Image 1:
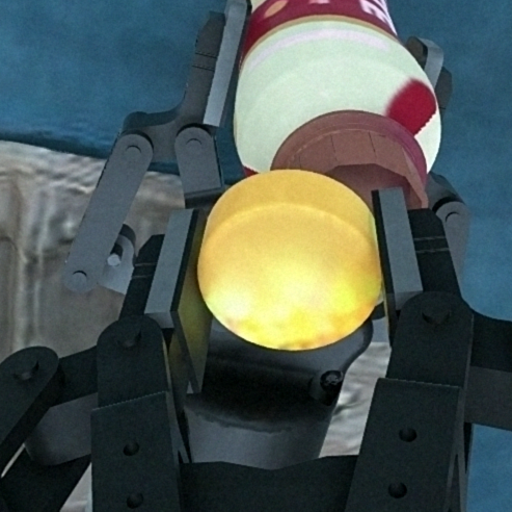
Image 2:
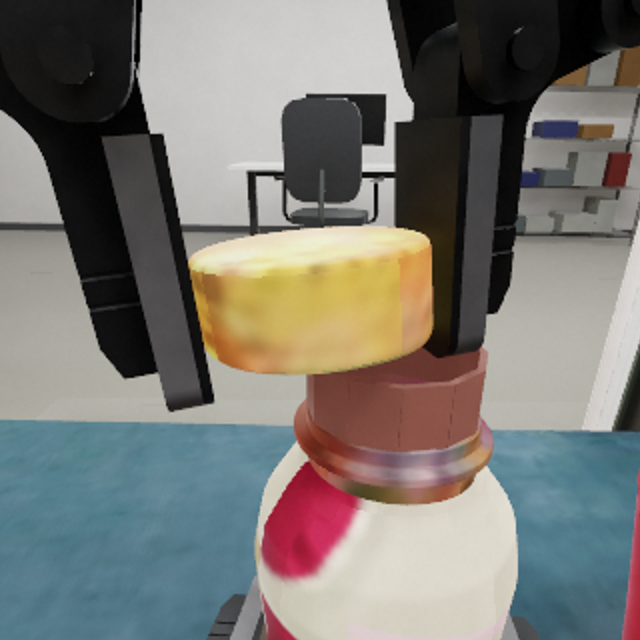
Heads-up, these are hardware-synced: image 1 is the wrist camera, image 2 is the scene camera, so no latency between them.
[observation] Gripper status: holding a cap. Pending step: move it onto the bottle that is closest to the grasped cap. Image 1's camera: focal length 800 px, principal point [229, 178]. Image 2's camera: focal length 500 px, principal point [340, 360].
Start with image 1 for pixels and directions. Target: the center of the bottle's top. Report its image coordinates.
[355, 221]
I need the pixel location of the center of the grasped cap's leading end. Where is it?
[292, 237]
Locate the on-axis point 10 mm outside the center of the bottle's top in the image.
[361, 247]
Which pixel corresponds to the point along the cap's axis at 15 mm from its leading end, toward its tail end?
[290, 279]
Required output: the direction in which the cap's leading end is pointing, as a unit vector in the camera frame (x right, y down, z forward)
[0.09, -0.52, 0.85]
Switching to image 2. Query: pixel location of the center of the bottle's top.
[397, 347]
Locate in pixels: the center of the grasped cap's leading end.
[319, 336]
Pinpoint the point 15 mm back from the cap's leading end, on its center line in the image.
[312, 249]
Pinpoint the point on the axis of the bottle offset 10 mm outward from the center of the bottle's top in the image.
[400, 295]
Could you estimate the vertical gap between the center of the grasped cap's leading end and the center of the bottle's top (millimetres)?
4 mm
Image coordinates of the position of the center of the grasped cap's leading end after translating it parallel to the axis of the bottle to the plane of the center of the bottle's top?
[319, 355]
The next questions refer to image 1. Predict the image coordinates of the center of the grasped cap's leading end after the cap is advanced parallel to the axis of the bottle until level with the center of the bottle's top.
[291, 228]
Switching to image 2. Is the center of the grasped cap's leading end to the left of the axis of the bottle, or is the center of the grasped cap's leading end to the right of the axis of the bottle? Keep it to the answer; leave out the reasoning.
Left
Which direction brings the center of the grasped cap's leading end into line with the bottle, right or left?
Right
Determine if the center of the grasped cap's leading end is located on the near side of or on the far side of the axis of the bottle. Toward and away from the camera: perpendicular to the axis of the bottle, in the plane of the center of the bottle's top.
Near side
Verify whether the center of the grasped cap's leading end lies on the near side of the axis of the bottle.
Yes
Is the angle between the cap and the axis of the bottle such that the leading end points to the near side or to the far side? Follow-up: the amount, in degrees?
0.0 deg
